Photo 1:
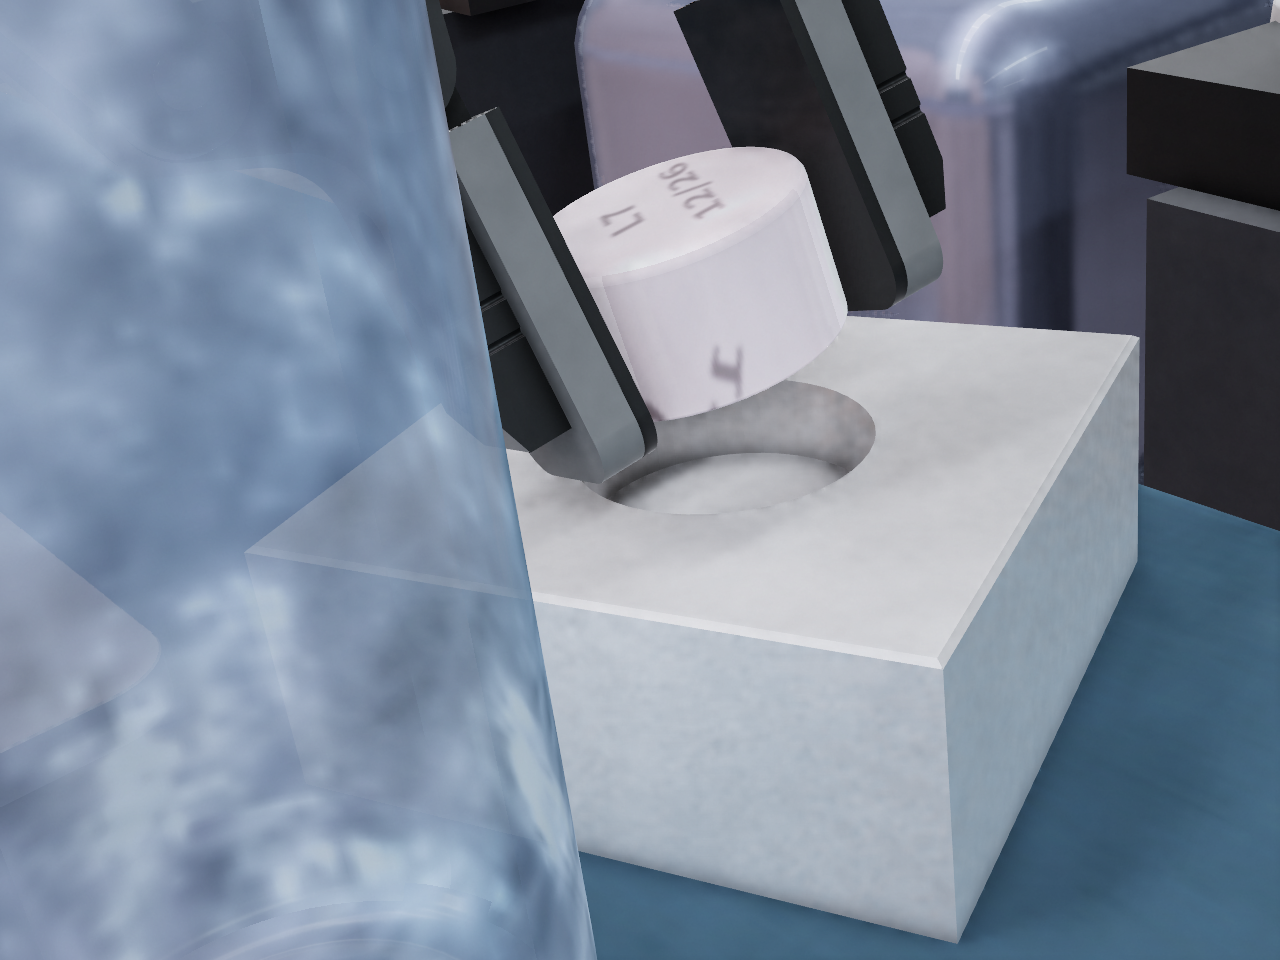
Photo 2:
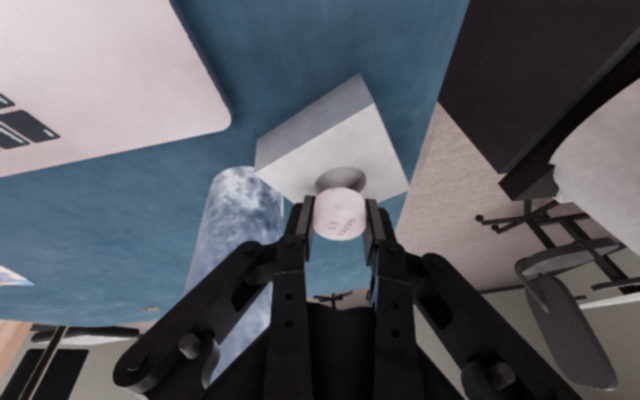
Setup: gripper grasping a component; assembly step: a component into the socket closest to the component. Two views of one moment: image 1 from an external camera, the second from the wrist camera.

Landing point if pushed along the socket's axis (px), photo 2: [336, 188]
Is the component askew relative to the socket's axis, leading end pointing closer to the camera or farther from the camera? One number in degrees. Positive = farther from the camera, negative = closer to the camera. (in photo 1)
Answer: 1.4
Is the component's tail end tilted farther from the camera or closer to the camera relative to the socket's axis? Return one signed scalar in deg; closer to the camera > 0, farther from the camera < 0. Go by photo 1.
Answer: 1.4
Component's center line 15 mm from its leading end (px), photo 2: [339, 223]
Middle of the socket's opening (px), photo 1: [723, 441]
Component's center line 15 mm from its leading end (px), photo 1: [665, 225]
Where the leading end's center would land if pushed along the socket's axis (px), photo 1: [719, 457]
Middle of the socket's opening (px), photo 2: [340, 185]
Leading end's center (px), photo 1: [707, 347]
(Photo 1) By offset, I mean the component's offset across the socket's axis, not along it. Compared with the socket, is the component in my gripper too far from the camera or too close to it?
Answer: It's too close to the camera.
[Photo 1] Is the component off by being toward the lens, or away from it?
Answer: Toward the lens, 4.1 mm.
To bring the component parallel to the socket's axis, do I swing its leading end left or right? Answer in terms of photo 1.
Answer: Left
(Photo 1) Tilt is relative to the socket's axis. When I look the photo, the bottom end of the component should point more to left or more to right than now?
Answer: left
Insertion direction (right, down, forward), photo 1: [0.13, 0.89, 0.45]
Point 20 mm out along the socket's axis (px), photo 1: [705, 280]
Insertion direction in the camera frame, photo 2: [-0.11, -0.80, 0.59]
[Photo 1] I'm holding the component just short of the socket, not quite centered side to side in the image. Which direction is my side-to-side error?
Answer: Leftward.
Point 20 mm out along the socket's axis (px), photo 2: [345, 209]
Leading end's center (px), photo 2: [339, 204]
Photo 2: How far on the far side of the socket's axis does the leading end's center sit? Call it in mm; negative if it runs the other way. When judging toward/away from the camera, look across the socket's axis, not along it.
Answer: 2.6
